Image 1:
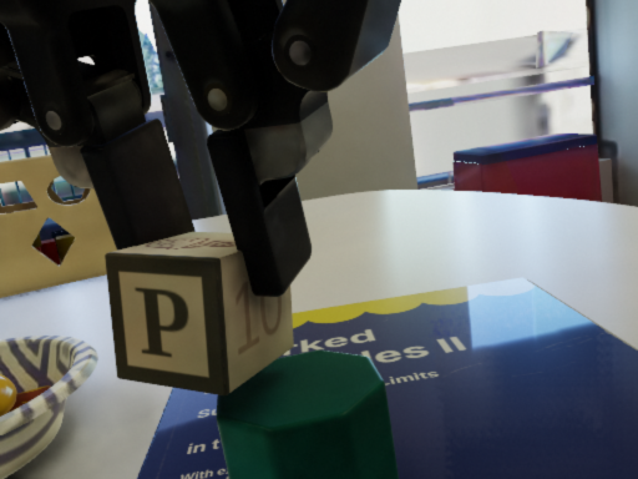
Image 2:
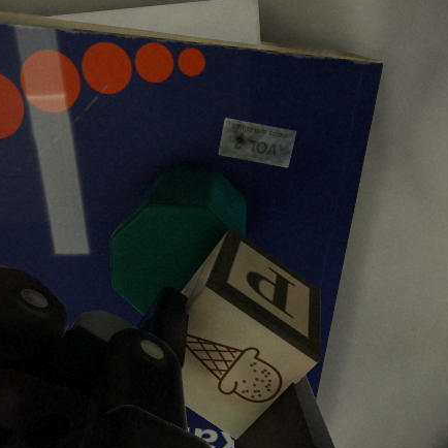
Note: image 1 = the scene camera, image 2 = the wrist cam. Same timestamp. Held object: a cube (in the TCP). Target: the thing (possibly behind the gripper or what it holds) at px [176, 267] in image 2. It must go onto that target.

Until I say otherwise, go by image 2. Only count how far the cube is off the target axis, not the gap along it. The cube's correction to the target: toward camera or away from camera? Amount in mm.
Toward camera, 1.2 mm.
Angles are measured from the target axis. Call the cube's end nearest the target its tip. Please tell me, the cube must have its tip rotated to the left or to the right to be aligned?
To the left.
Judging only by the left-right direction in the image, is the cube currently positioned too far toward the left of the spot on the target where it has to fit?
No
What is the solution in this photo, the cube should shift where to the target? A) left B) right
A
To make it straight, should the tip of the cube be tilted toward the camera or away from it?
The tip should be tilted 3° away from the camera.
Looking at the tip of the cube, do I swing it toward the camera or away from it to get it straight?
Away
